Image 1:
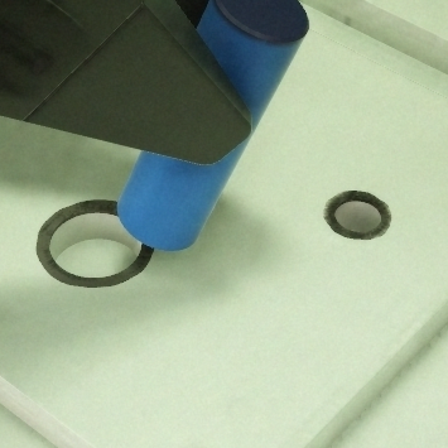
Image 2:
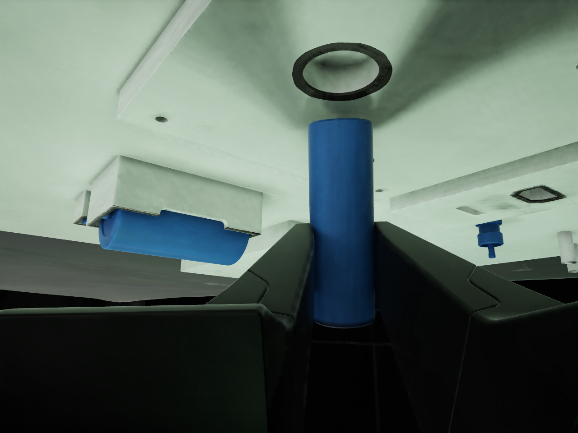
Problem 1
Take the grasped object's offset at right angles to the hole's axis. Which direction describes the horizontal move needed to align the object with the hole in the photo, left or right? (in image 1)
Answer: Left

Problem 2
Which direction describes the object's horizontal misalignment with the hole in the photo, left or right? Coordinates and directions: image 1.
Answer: Right

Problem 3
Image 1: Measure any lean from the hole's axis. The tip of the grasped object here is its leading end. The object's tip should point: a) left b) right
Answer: b

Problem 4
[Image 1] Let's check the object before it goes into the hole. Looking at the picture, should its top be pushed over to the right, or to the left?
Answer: Left

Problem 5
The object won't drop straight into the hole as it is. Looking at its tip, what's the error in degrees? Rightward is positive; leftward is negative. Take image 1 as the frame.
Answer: -20°
